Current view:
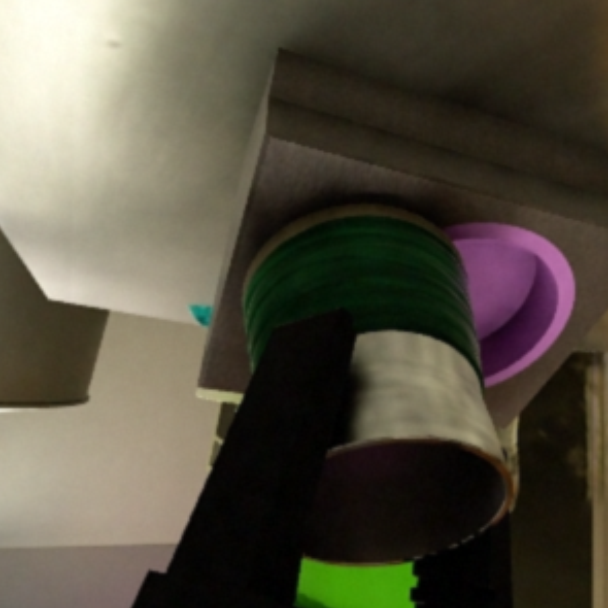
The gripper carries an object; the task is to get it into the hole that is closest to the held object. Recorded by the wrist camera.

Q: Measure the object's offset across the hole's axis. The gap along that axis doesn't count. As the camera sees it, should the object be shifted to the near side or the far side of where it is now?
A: the far side

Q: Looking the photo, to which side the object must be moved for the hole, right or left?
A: Right
